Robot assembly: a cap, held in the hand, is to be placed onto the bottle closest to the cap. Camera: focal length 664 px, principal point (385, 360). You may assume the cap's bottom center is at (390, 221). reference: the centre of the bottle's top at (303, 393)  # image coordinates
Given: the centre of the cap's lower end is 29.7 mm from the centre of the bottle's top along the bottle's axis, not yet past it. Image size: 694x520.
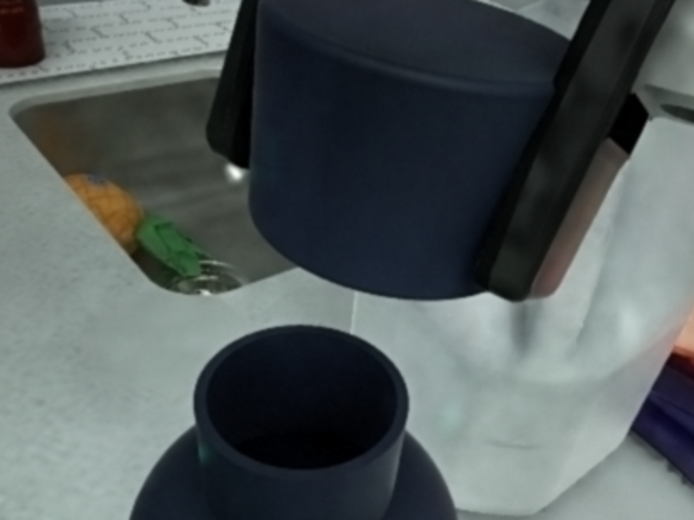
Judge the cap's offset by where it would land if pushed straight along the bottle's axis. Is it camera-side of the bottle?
No.

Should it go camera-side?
Yes.

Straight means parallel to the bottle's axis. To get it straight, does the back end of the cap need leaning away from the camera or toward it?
Toward the camera

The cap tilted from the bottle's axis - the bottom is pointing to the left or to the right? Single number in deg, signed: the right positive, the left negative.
-4

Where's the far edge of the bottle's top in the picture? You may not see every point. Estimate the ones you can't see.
(313, 324)

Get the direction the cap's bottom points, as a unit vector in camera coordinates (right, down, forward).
[-0.18, 0.75, 0.64]

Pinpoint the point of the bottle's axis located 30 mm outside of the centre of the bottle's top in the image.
(309, 245)

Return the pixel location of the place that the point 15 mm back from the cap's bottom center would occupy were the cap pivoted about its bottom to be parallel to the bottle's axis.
(402, 125)

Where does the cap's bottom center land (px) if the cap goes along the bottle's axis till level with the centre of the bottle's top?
(371, 363)
